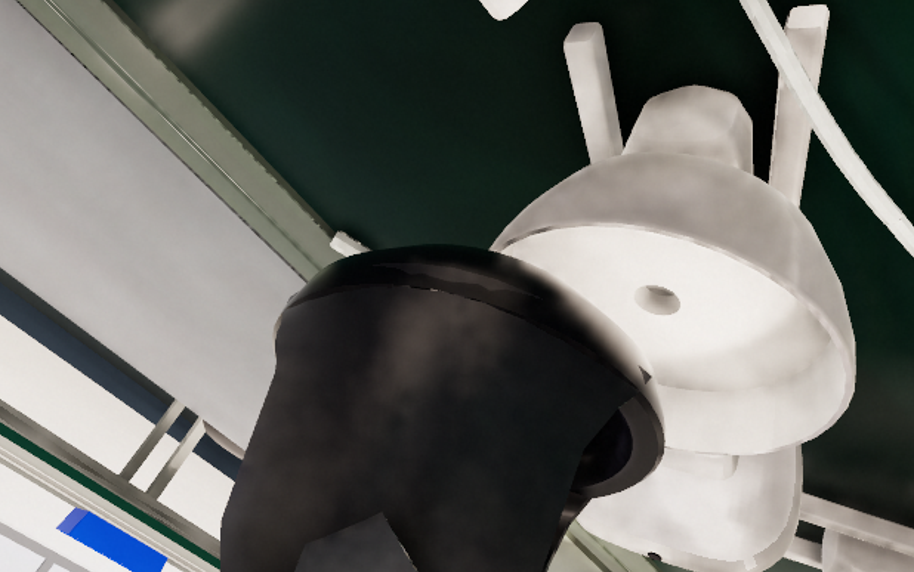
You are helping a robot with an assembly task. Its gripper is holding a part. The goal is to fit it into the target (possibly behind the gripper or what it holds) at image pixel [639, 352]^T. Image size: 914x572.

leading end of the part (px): (480, 337)
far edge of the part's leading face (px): (468, 400)
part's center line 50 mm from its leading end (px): (412, 551)
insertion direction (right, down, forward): [0.41, -0.73, 0.54]
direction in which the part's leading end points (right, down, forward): [0.29, -0.76, 0.58]
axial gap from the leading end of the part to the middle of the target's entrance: 17.1 mm
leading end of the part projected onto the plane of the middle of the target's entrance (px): (506, 283)

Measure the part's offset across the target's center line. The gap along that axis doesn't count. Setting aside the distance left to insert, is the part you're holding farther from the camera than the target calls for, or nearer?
Nearer

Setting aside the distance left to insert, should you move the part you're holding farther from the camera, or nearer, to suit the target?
Farther

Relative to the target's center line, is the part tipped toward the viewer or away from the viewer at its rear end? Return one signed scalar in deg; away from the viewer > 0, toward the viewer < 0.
-1

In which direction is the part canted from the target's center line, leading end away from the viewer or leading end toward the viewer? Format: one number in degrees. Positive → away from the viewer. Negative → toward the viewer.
1
